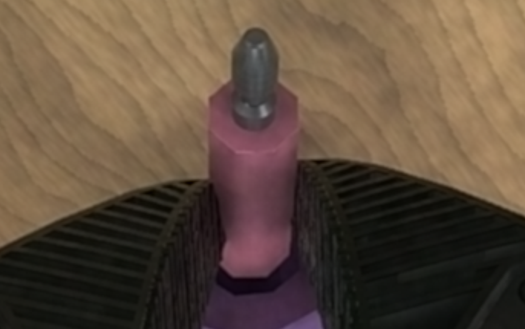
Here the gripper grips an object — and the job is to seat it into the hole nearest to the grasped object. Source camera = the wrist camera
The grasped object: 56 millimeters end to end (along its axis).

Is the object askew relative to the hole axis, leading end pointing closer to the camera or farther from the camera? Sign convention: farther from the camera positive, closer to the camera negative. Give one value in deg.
22
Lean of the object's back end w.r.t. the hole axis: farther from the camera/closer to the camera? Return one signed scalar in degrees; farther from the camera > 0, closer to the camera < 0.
-22
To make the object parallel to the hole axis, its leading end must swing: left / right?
right
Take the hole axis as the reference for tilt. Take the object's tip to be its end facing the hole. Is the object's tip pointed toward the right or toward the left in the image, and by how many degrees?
Toward the left, 5°
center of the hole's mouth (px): [253, 261]
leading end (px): [249, 240]
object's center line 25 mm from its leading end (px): [251, 160]
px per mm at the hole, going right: 6.5
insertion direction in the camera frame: [0.14, 0.85, 0.50]
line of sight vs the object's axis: 26°
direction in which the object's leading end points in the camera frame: [-0.01, 0.62, 0.78]
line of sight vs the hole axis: 47°
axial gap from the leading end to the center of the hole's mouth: 4.0 mm
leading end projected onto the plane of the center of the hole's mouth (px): [252, 259]
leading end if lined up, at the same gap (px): [250, 241]
